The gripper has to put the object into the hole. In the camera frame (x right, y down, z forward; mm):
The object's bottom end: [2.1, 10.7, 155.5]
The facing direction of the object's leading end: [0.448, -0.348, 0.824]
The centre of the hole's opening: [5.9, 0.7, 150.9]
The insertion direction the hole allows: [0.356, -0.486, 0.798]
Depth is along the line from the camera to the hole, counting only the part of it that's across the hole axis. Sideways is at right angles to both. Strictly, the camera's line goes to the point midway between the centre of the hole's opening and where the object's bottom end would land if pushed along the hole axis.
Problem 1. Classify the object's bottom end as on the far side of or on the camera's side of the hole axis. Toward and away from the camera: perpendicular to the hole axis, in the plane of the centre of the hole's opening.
far side

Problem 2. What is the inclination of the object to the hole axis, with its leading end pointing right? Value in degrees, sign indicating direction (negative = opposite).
+9

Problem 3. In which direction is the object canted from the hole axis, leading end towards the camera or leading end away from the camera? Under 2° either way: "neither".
away
